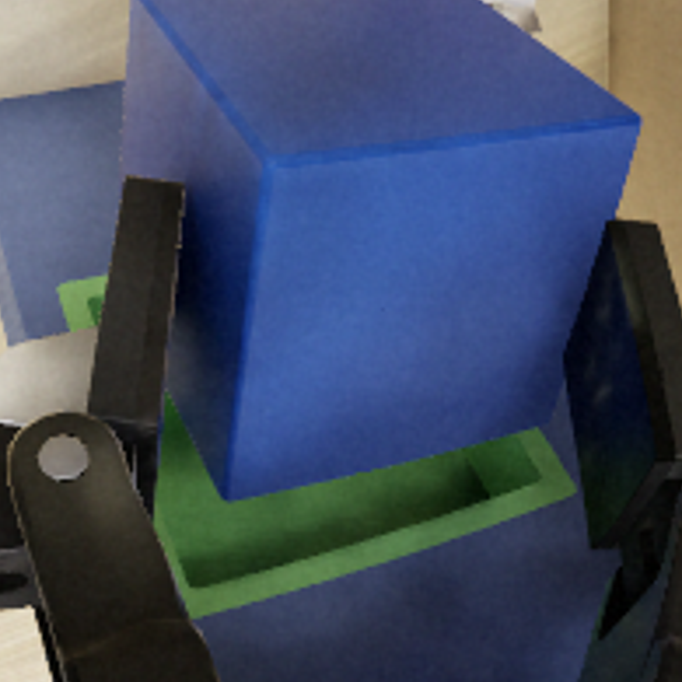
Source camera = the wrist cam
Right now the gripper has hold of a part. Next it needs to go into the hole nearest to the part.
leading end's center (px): (322, 354)
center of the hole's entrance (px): (305, 390)
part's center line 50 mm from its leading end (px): (373, 51)
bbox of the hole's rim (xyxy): [85, 233, 544, 591]
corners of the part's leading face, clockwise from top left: (112, 279), (392, 240), (552, 426), (222, 507)
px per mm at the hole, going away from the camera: 5.0
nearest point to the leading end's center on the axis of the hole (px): (312, 351)
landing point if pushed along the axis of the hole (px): (314, 392)
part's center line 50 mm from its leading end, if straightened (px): (370, 94)

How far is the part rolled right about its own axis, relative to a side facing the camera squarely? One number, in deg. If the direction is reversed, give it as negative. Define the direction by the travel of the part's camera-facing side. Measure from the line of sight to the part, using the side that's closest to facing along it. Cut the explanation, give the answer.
31

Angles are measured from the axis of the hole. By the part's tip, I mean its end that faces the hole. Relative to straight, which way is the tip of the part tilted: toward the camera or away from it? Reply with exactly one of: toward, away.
toward

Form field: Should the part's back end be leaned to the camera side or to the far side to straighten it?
The back end should be leaned 12° to the camera side.

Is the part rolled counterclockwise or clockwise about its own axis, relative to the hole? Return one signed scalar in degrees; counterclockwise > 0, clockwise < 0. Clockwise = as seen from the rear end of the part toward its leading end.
0
